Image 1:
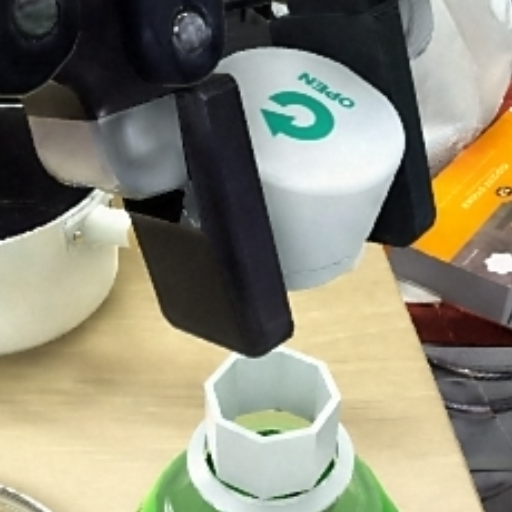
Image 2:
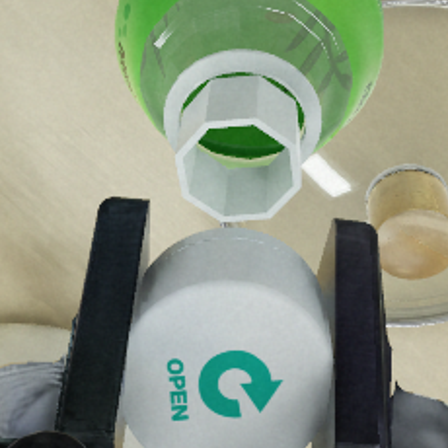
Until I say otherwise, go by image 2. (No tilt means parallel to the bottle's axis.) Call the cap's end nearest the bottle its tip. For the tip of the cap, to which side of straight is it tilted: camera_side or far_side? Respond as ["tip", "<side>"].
["tip", "far_side"]
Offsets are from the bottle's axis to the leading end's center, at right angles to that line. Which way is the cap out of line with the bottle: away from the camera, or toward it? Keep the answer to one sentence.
It is out of line away from the camera.
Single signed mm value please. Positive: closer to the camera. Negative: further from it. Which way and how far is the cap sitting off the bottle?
-0.7
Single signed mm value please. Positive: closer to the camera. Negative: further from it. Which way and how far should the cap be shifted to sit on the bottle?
0.7
